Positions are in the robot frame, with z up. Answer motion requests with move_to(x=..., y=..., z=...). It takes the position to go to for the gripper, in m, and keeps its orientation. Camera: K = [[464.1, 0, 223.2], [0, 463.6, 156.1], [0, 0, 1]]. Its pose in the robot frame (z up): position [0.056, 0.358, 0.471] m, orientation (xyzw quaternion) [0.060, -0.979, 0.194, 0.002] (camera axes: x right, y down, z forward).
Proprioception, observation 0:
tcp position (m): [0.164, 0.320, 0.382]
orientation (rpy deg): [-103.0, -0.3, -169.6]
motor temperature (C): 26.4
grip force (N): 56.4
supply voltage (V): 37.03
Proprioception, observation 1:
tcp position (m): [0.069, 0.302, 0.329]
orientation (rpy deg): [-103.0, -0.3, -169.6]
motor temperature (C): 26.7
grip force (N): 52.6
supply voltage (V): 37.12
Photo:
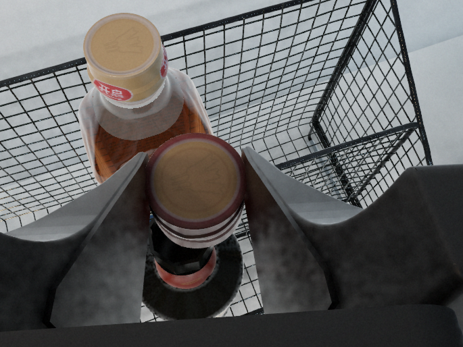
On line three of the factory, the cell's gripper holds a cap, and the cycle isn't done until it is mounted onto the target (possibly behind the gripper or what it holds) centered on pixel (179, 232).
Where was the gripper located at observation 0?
[0.164, 0.320, 0.382]
